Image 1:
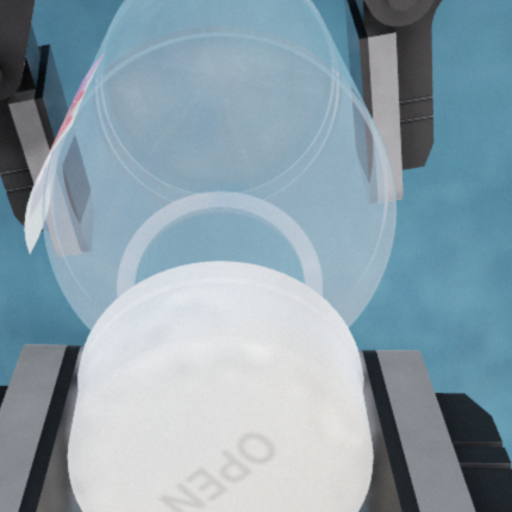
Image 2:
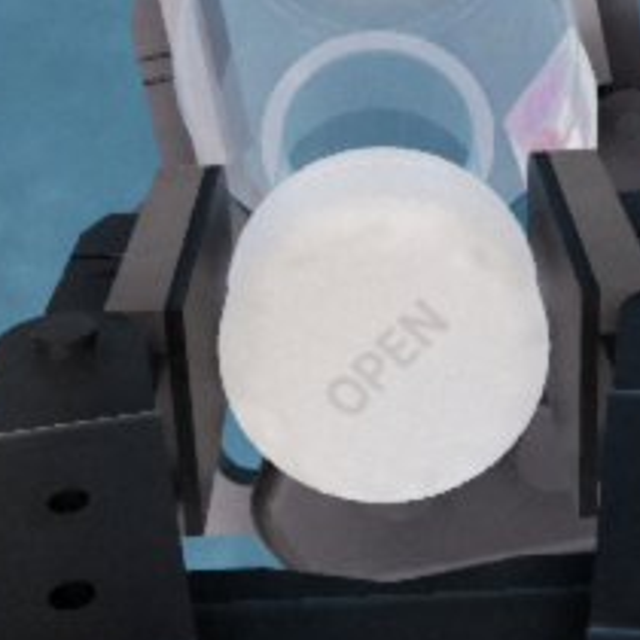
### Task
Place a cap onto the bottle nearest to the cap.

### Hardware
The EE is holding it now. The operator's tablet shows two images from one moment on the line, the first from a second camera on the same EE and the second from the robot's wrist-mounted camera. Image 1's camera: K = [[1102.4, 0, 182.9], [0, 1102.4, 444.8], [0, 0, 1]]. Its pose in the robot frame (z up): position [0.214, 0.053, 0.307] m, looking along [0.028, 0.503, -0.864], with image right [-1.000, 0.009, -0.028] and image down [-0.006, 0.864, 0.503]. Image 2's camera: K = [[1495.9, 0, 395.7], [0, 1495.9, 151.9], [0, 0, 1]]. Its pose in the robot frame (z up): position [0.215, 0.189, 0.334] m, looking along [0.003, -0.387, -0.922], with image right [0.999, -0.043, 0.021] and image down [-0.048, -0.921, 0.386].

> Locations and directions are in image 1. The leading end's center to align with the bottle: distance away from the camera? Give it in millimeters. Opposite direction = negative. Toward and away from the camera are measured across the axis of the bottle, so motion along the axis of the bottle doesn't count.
2.8
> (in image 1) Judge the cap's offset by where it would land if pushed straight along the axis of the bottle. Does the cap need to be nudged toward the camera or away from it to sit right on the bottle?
Away from it
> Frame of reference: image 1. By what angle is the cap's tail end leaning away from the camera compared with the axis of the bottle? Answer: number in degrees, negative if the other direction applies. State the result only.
6.6
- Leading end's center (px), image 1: (219, 387)
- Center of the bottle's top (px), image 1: (218, 294)
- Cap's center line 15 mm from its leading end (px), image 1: (219, 465)
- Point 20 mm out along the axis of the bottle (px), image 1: (218, 353)
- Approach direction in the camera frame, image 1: [0.03, -0.50, 0.86]
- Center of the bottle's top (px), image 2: (378, 146)
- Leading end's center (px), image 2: (382, 294)
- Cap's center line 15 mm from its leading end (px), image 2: (384, 350)
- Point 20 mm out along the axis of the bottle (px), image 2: (380, 212)
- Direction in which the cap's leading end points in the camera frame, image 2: [-0.02, -0.28, 0.96]
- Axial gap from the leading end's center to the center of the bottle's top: 35.0 mm
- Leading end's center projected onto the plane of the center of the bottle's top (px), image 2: (379, 166)
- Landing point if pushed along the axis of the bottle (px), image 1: (219, 276)
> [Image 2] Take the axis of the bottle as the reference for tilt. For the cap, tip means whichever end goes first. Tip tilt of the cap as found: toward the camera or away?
As found, the tip is tilted 6.6° away from the camera.
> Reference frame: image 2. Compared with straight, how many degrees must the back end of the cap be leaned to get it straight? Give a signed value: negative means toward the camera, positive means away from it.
+6.6°
